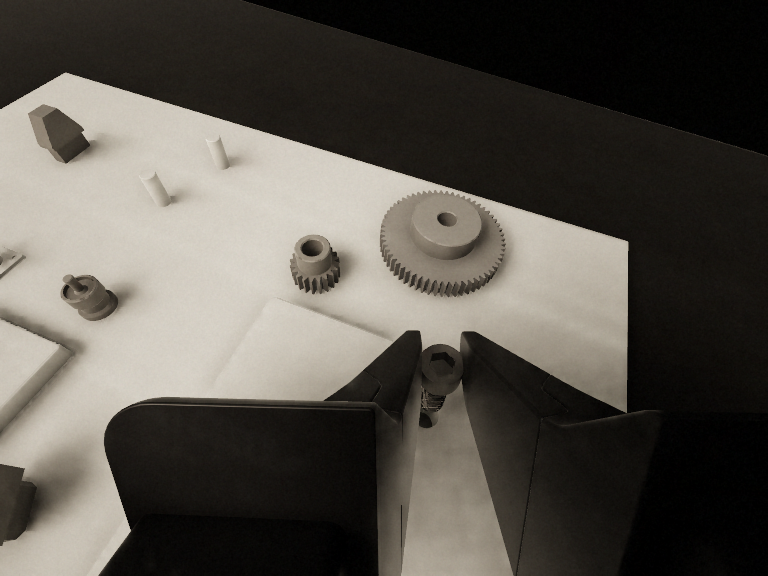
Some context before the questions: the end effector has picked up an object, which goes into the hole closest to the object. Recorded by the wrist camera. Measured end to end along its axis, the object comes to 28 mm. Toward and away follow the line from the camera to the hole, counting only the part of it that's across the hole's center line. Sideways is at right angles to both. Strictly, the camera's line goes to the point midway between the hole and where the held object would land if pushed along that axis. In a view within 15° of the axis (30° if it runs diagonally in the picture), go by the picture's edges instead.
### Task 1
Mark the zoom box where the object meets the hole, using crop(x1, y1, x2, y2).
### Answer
crop(380, 340, 480, 440)
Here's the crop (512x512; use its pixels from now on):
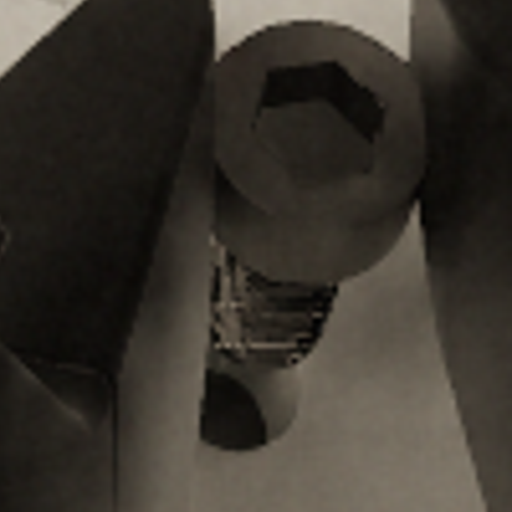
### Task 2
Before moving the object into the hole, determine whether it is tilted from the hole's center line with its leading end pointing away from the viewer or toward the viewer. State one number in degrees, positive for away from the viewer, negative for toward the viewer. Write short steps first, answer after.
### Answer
If it were straight, the object would be seen about 19° from end-on
It's seen about 22° from end-on
Its upper end leans 22 - 19 = 3° away from the viewer, so its leading end points toward the viewer
Answer: -3
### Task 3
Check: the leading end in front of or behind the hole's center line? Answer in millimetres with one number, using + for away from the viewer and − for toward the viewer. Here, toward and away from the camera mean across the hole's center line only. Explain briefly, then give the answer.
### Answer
Leading end at (261, 310), hole at (235, 381)
Gap along the axis ≈ 8.9 mm
Pushed straight in, it lands at (240, 347)
Its miss has a component of 31.6 px away from the viewer
Scale that way ≈ 13.96 px/mm
Offset = 31.6 / 13.96 = 2.3 mm
Answer: 2.3
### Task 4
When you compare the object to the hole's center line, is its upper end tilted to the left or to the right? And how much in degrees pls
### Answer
left, 5°
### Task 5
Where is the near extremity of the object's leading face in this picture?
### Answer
(231, 362)
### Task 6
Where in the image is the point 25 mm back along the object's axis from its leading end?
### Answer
(311, 145)
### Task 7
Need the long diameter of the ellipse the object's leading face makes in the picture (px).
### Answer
128 px
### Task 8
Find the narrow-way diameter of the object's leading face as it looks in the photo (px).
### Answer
116 px
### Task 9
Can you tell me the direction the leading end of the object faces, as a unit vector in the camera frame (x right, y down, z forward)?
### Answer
[-0.01, 0.61, 0.79]
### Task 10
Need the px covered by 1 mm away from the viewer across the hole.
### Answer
14.1
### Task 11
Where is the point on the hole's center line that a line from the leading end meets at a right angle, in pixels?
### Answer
(256, 346)
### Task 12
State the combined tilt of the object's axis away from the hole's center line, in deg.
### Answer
5°
